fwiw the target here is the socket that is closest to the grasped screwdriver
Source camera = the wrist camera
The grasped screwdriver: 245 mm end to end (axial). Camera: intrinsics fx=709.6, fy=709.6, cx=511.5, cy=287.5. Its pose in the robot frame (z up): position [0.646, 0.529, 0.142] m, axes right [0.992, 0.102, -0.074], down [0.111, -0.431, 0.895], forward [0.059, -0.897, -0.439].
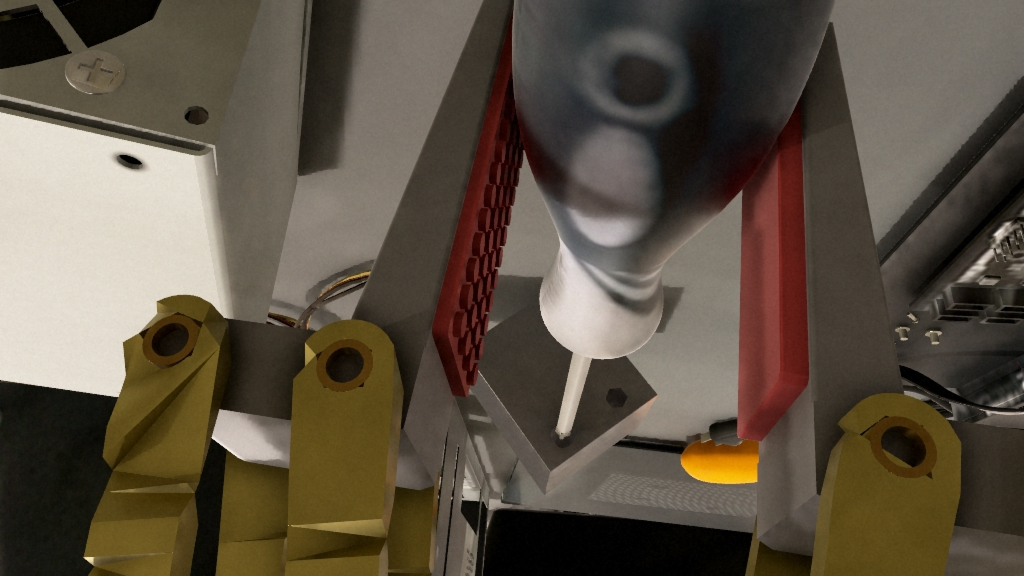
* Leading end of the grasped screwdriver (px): [562, 435]
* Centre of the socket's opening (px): [563, 435]
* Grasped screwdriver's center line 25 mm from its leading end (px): [566, 417]
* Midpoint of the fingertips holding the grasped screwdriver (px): [643, 77]
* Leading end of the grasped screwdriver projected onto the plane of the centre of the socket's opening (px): [561, 435]

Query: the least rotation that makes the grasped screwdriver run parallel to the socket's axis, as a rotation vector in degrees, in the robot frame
[0, 0, 0]

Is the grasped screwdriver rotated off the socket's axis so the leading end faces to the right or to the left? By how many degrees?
0°

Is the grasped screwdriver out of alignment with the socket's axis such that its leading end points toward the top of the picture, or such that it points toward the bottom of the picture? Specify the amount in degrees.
0°
